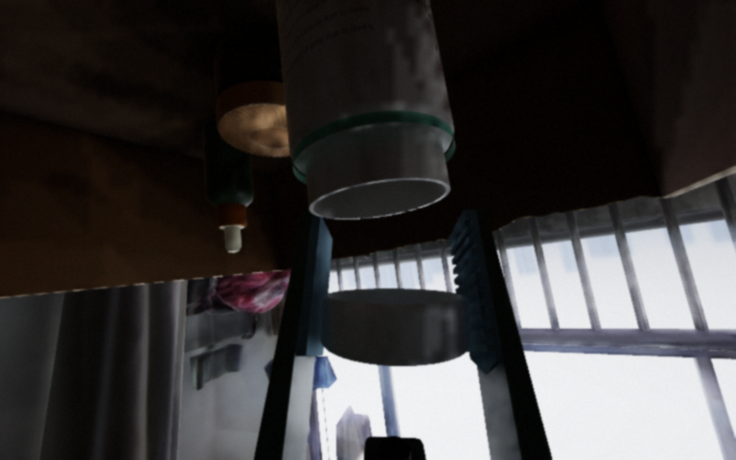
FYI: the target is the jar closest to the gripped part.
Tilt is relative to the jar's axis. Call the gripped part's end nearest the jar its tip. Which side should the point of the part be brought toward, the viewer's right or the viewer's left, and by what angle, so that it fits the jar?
The viewer's left, 7°
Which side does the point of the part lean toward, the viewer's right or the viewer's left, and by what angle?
The viewer's right, 7°
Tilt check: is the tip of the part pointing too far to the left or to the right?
right
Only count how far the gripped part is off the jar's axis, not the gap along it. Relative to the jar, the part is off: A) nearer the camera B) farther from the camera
B
